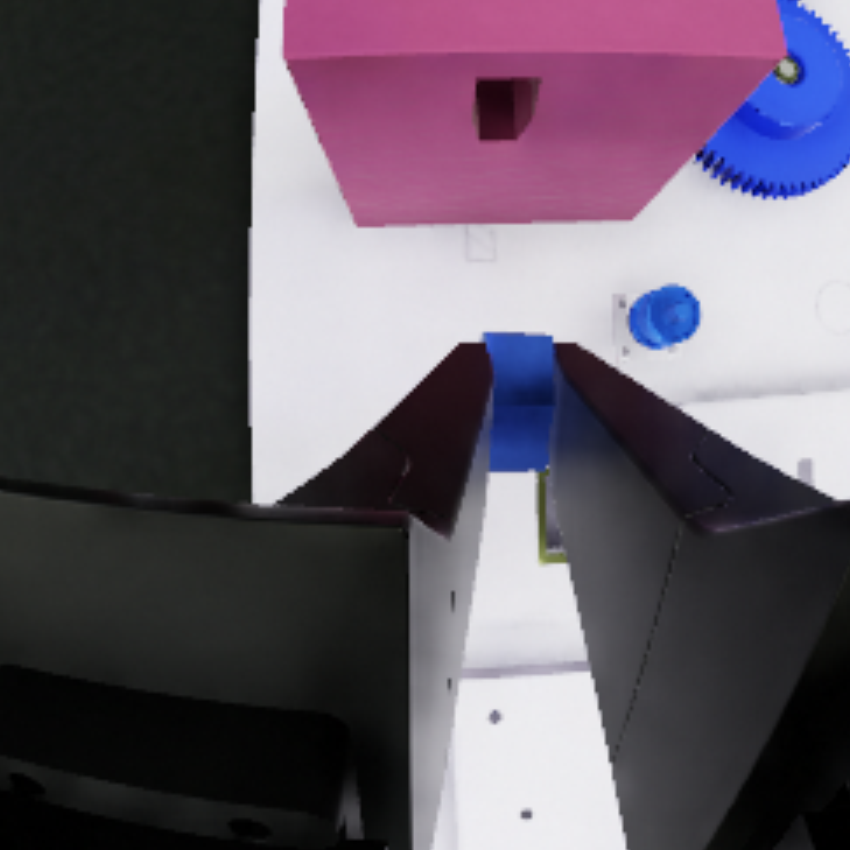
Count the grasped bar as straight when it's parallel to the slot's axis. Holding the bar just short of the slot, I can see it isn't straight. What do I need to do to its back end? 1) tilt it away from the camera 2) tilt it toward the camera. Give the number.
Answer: 1
